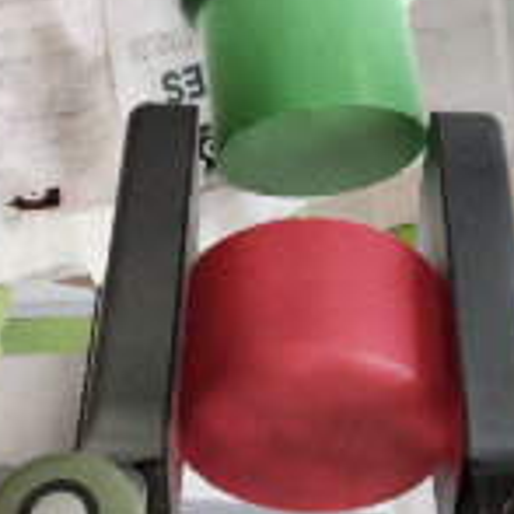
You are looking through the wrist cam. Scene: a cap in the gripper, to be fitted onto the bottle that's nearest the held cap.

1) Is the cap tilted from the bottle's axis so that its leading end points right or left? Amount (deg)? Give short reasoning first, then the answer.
Leading end at [312, 302]
10 mm back along its center line: [310, 399]
If it were straight, that would be at [326, 414]
The difference has a component of 14.0 px left
At about 11.54 px/mm, that's 14.0 / 11.54 = 1.2 mm
Its tail end leans asin(1.2 / 10) = 7° that way, so its leading end points right
Final answer: 7° right

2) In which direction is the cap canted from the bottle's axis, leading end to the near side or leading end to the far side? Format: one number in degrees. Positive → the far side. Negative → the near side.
+18

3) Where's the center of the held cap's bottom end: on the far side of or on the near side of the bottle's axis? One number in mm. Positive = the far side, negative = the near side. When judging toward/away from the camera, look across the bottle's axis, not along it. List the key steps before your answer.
Leading end at [312, 302], bottle at [321, 154]
Gap along the axis ≈ 15.3 mm
Pushed straight on, it lands at [292, 148]
Its miss has a component of 10.1 px to the near side
Scale that way ≈ 4.35 px/mm
Offset = 10.1 / 4.35 = 2.3 mm
Final answer: -2.3

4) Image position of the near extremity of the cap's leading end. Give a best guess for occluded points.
[305, 214]

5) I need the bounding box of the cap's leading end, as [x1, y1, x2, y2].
[181, 216, 443, 379]

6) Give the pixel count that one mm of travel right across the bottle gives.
10.1

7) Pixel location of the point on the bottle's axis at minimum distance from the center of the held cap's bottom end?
[343, 306]
